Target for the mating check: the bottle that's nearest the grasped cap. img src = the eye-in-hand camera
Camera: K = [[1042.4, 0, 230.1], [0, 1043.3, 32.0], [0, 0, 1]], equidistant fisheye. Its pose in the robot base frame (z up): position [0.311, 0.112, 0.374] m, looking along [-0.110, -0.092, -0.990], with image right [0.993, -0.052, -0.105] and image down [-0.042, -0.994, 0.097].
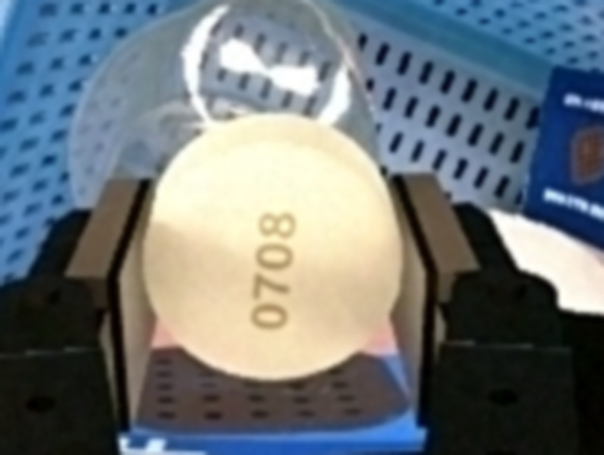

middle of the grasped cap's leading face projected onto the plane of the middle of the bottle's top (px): (274,214)
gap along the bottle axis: 5 mm
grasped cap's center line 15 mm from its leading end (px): (273,267)
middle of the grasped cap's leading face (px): (272,223)
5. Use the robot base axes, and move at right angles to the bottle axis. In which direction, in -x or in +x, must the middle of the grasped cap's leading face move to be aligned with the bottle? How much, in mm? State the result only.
-x, 12 mm
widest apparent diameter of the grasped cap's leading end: 238 px
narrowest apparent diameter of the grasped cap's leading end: 216 px
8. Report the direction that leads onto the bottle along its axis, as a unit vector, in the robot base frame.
[0.00, 0.00, -1.00]
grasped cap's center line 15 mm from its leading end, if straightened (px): (264,254)
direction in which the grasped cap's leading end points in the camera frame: [0.03, -0.23, 0.97]
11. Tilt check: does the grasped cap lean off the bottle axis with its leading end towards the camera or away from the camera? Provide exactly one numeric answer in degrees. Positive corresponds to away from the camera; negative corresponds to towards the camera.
-6
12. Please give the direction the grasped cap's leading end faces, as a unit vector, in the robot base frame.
[-0.07, 0.14, -0.99]
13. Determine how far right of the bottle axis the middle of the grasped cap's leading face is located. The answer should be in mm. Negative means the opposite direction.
11
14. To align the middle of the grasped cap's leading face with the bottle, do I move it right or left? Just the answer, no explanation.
left
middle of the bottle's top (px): (198,212)
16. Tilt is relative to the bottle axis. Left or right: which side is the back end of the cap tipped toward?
Right
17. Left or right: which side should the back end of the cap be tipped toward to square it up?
Left
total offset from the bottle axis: 12 mm
